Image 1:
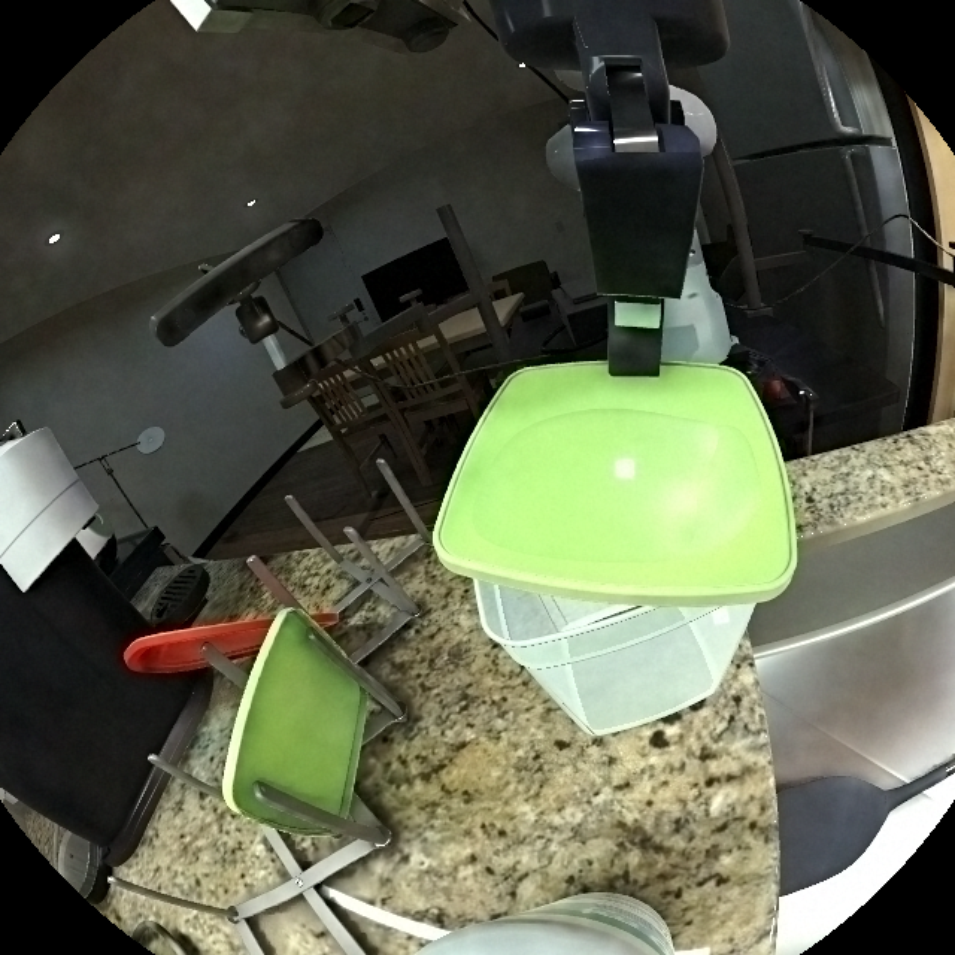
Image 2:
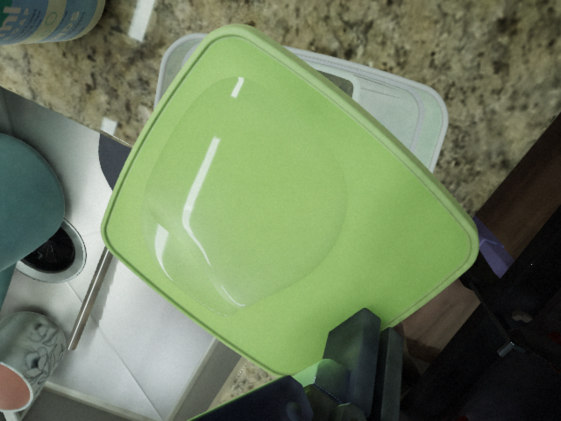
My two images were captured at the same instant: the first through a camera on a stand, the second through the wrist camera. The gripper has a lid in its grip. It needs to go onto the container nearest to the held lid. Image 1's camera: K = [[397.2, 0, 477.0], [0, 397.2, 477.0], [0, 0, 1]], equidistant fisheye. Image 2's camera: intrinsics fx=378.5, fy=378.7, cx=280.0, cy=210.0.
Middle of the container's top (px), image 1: (605, 495)
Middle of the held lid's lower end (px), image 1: (621, 455)
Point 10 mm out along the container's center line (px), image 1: (599, 473)
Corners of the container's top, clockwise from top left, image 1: (465, 472), (667, 398), (816, 529), (475, 664)
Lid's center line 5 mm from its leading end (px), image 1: (621, 444)
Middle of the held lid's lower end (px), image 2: (267, 234)
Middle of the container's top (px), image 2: (282, 198)
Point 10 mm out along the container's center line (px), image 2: (281, 209)
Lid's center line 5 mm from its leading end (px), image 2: (263, 242)
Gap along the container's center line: 16 mm
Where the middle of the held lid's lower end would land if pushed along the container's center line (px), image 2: (270, 215)
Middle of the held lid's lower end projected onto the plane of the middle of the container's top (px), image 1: (629, 492)
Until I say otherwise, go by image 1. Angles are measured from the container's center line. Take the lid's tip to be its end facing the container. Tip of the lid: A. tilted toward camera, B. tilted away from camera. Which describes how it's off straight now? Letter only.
B
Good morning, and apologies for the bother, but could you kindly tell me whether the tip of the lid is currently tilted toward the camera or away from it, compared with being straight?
Away
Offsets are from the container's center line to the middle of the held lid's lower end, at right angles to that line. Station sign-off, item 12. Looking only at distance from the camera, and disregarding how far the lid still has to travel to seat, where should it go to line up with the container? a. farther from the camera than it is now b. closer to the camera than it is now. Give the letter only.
a
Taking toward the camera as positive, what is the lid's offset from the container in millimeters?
1 mm
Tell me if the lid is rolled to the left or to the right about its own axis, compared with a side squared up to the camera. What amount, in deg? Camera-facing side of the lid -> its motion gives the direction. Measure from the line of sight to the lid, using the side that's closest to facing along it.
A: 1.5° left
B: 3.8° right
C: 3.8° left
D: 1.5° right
C
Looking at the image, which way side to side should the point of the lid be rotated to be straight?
Right
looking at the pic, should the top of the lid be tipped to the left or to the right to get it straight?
left
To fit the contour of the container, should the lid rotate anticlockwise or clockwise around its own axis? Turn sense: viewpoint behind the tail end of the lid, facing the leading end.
Anticlockwise
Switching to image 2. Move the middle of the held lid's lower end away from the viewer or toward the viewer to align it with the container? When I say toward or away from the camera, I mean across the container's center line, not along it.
Toward
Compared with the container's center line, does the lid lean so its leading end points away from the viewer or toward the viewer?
Toward
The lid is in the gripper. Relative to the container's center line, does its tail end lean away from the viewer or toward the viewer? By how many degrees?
Away, 4.4°
